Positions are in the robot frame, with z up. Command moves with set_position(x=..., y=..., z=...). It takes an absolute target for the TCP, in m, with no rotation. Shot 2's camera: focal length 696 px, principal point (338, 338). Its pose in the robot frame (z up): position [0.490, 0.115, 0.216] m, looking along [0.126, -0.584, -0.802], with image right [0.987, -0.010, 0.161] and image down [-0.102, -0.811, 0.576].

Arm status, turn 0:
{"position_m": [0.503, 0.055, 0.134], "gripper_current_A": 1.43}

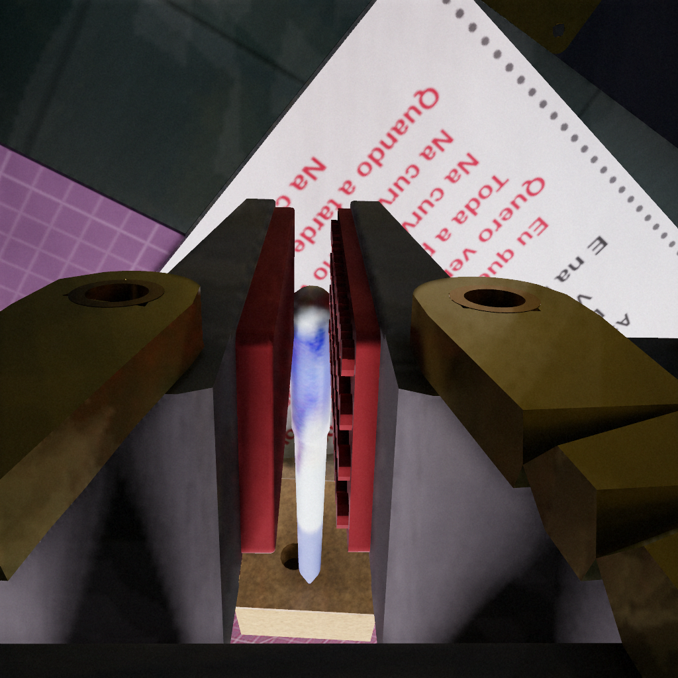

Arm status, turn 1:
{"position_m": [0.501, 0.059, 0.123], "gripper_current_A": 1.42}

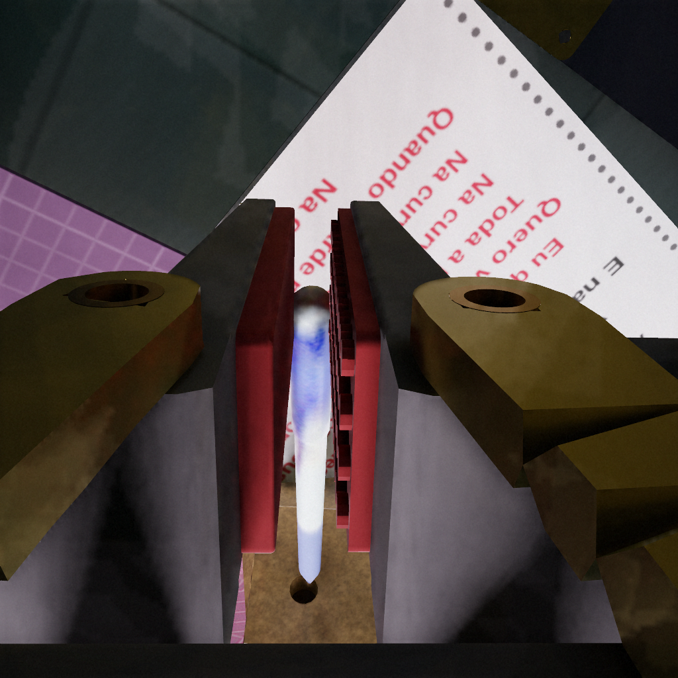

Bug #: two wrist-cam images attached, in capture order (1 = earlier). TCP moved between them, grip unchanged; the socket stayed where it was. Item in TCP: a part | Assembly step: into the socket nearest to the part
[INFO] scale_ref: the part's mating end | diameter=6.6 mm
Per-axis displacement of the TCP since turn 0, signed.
[-0.002, 0.004, -0.011]
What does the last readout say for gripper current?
1.42 A
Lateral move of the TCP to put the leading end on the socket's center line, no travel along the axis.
set_position(x=0.499, y=0.059, z=0.125)
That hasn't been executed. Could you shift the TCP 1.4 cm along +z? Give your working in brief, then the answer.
Now at [0.501, 0.059, 0.123]
Move by [0.000, 0.000, 0.014]
x: 0.501 + 0.000 = 0.501
y: 0.059 + 0.000 = 0.059
z: 0.123 + 0.014 = 0.137
=> set_position(x=0.501, y=0.059, z=0.137)
